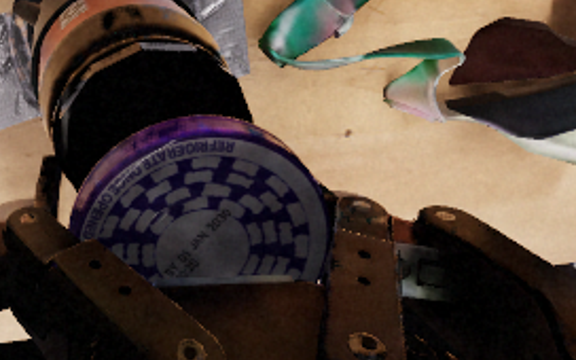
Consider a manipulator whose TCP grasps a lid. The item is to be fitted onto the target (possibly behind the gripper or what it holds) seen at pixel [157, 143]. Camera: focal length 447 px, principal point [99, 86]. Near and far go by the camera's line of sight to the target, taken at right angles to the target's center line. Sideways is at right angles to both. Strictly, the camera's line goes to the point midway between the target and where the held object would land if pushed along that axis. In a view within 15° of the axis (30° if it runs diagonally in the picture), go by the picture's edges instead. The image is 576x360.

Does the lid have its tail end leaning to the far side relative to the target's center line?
No

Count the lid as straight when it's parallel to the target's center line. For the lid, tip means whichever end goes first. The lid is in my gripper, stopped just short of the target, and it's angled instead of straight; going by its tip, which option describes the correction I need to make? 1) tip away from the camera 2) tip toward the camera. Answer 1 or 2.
2

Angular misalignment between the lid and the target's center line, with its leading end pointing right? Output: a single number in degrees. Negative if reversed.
0.0

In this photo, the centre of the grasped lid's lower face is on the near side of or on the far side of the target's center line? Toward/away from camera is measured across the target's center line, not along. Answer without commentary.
Far side
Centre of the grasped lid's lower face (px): [193, 232]
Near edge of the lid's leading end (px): [145, 126]
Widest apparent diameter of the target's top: 197 px
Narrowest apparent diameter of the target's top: 169 px
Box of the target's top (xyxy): [59, 48, 251, 222]
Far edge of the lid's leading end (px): [235, 323]
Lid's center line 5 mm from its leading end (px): [198, 244]
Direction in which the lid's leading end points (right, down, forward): [-0.06, -0.27, 0.96]
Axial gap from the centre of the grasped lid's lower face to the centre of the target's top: 22.8 mm
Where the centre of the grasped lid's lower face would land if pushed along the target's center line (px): [172, 184]
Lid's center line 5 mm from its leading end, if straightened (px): [199, 245]
